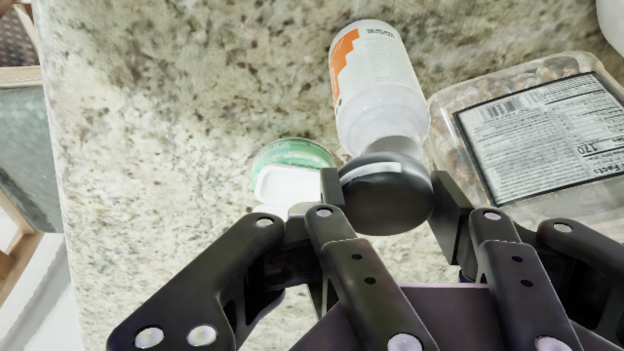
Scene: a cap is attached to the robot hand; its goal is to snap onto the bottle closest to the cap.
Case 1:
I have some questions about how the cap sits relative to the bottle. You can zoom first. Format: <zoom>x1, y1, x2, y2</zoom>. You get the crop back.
<zoom>240, 50, 430, 240</zoom>
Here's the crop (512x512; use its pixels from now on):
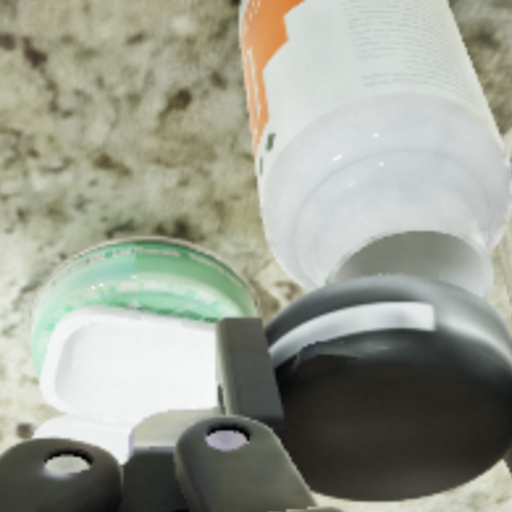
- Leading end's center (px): [379, 360]
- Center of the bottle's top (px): [407, 290]
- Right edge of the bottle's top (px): [494, 270]
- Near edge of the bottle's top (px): [394, 227]
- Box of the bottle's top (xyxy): [322, 225, 493, 349]
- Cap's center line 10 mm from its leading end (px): [384, 412]
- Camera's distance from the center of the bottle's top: 20.7 cm
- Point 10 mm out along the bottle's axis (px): [417, 329]
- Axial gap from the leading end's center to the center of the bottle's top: 31.3 mm
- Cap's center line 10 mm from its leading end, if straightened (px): [389, 409]
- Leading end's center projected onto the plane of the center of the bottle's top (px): [351, 229]

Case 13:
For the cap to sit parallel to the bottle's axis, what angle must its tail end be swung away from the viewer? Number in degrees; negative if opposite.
-3

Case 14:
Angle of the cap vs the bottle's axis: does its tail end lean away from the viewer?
Yes

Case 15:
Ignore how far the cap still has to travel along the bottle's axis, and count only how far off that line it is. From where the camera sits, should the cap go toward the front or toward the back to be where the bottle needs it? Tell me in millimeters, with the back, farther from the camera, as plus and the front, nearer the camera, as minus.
+17.8 mm

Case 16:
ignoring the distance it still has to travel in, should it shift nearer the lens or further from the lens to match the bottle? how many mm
further from the lens, 17.8 mm

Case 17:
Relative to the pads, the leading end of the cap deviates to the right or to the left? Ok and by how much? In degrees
Right, 1 degree

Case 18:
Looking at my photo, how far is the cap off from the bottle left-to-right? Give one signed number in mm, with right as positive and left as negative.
-7.2 mm

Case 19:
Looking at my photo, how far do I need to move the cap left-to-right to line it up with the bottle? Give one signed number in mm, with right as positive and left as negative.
+7.2 mm

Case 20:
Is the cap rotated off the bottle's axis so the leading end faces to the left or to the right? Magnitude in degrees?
Right, 5 degrees

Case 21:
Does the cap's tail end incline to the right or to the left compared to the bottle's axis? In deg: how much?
Left, 5 degrees
